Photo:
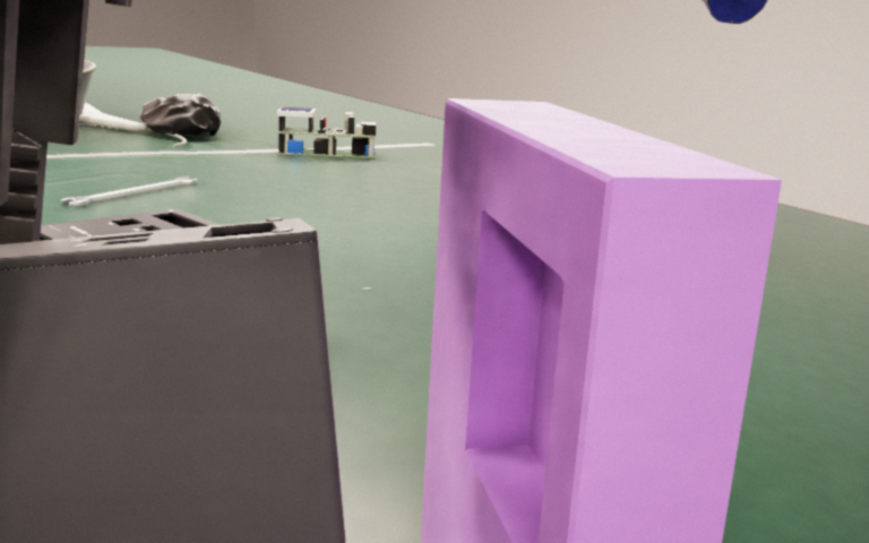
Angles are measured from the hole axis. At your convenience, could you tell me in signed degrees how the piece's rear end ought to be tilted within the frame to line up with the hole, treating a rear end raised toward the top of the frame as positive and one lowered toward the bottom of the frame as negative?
+5.2°
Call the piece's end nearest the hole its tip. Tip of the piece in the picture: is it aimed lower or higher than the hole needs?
higher
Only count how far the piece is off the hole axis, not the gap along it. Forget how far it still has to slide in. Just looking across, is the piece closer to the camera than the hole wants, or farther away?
farther away
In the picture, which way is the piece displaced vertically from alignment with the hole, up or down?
Up
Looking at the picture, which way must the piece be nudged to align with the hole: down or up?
Down
